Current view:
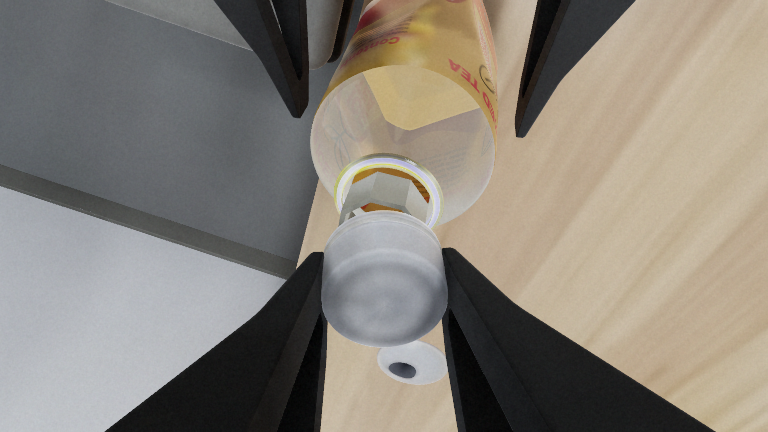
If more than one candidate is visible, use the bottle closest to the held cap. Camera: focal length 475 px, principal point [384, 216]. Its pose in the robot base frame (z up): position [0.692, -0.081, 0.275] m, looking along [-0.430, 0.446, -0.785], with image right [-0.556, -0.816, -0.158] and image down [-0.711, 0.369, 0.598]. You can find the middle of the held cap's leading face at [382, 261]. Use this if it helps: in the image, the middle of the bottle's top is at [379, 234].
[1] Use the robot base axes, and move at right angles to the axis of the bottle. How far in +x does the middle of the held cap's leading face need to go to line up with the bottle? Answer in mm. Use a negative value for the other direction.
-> 1.8
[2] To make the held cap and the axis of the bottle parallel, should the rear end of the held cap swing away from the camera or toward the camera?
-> away
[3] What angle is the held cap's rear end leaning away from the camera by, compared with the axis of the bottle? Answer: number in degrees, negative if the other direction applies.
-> -7.7
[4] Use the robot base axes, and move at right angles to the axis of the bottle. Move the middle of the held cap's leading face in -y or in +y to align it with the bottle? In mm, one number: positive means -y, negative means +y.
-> -1.8
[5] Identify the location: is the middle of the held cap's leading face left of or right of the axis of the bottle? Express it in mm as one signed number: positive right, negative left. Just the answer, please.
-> 2.6
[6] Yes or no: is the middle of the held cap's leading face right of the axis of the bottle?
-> yes
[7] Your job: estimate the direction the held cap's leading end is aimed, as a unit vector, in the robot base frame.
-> [0.03, 0.21, -0.98]
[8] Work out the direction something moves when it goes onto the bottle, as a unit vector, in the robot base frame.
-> [0.00, 0.00, -1.00]
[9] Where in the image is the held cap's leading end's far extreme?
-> [372, 305]
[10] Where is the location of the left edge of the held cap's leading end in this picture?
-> [323, 252]
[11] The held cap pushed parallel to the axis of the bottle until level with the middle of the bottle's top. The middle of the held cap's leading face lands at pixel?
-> [388, 237]
